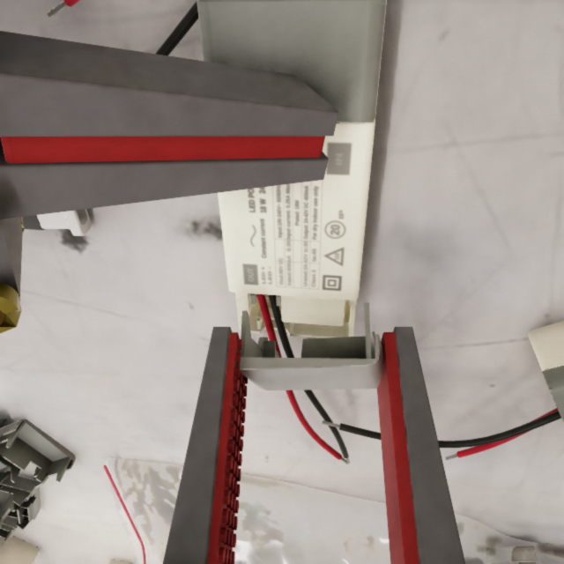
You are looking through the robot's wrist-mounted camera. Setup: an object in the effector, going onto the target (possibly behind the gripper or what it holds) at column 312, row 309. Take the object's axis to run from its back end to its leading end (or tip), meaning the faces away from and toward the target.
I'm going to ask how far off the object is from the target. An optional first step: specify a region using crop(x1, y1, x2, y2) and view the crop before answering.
crop(210, 240, 400, 430)
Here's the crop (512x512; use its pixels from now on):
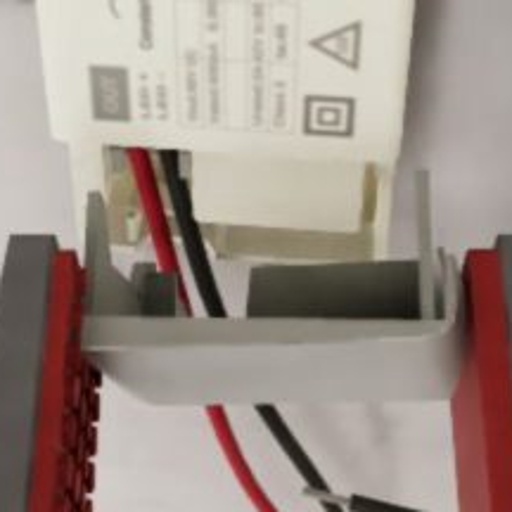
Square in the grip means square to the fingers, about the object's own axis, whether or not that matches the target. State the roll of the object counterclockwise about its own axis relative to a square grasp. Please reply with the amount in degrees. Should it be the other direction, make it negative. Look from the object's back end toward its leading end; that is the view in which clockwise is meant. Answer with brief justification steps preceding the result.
Across its leading end, its midline runs from x=119, y=227 to x=438, y=209
Square in the fingers, that would run from x=112, y=215 to x=438, y=221
So it's rolled about 12° counterclockwise
Final answer: 12
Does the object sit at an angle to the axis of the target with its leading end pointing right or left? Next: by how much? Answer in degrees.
6 degrees left
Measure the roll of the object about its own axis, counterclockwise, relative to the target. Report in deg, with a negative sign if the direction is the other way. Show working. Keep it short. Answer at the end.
Across its leading end, its midline runs from x=119, y=227 to x=438, y=209
Matched to the target, that would run from x=112, y=215 to x=438, y=221
So it's rolled about 11° counterclockwise
Final answer: 11
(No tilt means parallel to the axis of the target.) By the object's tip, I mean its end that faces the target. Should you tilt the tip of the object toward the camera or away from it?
away
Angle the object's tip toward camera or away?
away
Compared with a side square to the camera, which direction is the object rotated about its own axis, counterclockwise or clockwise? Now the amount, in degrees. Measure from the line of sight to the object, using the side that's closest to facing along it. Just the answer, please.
12 degrees counterclockwise
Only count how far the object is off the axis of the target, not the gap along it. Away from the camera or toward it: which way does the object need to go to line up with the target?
away
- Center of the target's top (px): x=276, y=189
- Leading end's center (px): x=273, y=218
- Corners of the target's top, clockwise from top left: x=189, y=140, x=367, y=151, x=360, y=235, x=191, y=223
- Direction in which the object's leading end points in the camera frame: [0.04, -0.90, 0.43]
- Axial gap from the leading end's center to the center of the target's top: 8.8 mm
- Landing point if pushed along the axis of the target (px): x=280, y=167
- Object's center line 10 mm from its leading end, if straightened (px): x=265, y=283
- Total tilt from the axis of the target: 27 degrees
